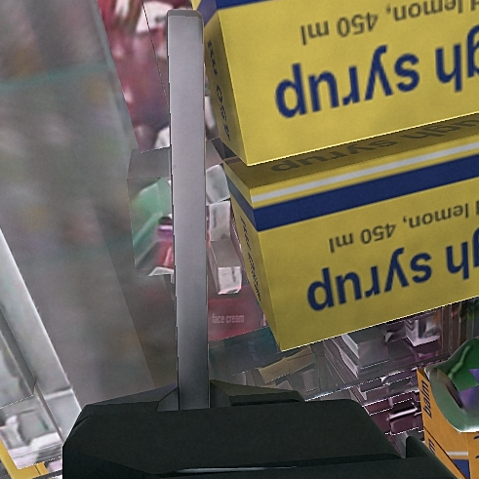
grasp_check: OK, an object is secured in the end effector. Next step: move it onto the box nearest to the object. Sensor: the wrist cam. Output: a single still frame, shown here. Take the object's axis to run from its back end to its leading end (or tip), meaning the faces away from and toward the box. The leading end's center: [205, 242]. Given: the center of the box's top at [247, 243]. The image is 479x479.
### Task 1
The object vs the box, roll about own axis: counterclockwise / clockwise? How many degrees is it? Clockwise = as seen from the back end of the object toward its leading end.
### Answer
counterclockwise, 3°

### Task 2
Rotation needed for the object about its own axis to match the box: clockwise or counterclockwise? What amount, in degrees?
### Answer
clockwise, 3°

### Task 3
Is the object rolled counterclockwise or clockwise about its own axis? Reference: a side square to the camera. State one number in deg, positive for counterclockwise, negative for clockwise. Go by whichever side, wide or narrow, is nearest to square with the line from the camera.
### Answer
-18

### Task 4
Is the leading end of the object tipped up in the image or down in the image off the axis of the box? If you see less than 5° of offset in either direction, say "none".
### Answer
down

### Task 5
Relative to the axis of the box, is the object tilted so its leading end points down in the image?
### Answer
yes

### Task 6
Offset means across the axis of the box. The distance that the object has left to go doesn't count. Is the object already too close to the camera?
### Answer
Yes

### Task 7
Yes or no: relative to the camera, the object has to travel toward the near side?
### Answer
No

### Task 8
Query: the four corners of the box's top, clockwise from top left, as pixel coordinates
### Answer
[221, 158], [248, 188], [281, 354], [247, 278]

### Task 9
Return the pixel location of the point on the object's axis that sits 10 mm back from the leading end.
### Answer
[180, 243]

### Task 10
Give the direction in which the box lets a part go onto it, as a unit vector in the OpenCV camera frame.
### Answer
[0.97, -0.23, 0.10]

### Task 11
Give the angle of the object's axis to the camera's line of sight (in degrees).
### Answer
89°

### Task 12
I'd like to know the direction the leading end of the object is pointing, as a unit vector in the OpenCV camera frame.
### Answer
[1.00, -0.02, 0.10]

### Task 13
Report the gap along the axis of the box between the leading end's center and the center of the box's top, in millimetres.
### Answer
18.6 mm

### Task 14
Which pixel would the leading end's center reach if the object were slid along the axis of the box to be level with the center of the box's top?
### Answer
[248, 232]

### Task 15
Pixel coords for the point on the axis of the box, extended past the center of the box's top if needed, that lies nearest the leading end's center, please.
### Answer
[207, 253]

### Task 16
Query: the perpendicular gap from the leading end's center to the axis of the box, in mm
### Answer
13.6 mm
